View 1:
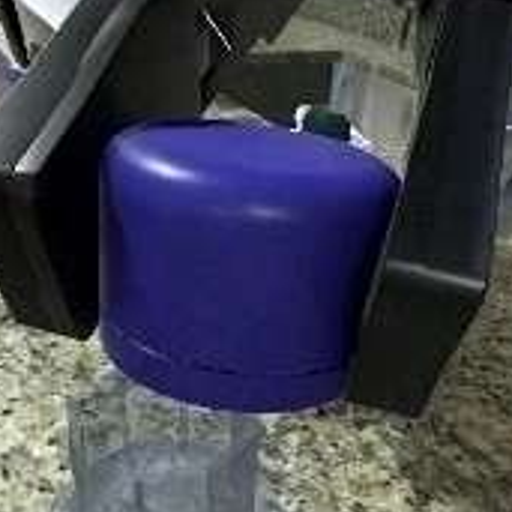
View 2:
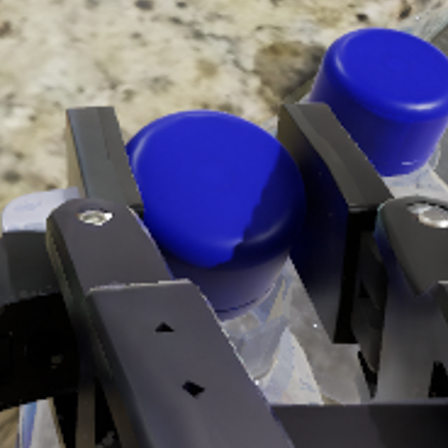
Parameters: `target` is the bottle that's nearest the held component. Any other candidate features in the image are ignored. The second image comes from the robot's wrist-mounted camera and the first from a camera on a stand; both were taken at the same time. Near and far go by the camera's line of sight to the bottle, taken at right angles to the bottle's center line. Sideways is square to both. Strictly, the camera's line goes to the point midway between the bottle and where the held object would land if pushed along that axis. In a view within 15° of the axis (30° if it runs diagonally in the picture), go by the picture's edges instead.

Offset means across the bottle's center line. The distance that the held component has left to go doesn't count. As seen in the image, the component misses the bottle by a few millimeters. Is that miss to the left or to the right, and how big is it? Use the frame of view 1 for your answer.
To the right, 8.5 mm
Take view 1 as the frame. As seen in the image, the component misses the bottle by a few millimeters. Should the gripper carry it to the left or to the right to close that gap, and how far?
To the left, 8.5 mm
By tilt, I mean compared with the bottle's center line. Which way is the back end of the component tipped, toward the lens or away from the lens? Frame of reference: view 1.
Away from the lens
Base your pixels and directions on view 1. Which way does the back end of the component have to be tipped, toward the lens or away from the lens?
Toward the lens
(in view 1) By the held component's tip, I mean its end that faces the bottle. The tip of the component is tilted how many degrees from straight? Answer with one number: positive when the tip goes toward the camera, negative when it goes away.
+6°
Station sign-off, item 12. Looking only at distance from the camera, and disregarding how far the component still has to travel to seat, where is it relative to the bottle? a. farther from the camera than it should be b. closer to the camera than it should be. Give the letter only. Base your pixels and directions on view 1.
b
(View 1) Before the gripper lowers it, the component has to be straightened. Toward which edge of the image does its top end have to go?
Left
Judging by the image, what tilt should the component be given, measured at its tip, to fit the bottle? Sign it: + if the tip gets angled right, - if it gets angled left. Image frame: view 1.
4°
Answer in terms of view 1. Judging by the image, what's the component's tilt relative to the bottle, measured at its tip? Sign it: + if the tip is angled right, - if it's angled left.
-4°
